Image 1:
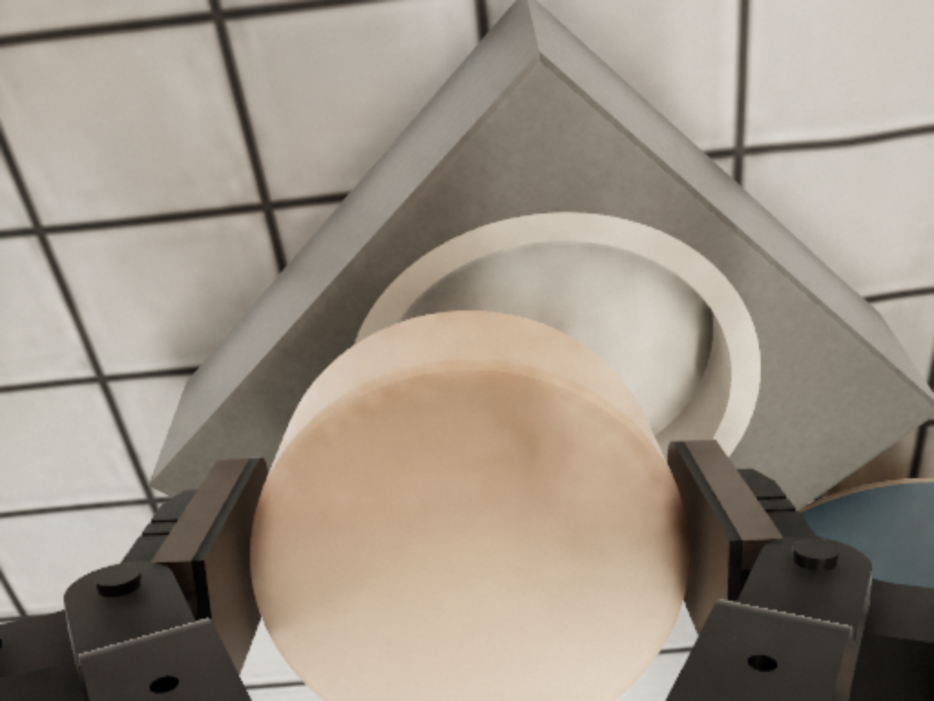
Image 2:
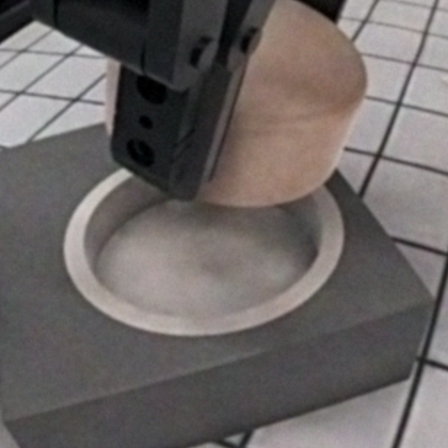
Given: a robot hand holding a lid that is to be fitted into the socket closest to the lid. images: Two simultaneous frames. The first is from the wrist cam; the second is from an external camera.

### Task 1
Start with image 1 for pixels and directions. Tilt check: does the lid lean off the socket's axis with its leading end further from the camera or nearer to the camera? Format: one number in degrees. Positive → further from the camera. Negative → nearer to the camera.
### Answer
16

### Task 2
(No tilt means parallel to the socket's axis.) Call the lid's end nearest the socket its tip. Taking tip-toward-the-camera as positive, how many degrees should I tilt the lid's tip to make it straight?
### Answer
16 degrees

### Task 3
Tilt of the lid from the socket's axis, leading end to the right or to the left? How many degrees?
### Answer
1° left
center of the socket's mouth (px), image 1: x=553, y=397
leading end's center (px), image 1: x=468, y=491
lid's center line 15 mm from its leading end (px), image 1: x=469, y=537
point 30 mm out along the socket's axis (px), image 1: x=569, y=510
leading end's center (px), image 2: x=224, y=118
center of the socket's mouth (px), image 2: x=202, y=224
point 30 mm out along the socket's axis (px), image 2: x=191, y=132
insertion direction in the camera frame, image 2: [0.15, 0.67, 0.73]
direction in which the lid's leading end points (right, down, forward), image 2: [-0.07, 0.55, 0.83]
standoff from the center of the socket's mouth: 24.6 mm
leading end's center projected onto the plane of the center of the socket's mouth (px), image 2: x=230, y=191
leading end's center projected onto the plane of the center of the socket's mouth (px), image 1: x=466, y=400

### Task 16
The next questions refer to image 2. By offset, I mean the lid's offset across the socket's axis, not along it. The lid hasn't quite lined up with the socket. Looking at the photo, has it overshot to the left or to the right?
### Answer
It has overshot to the right.
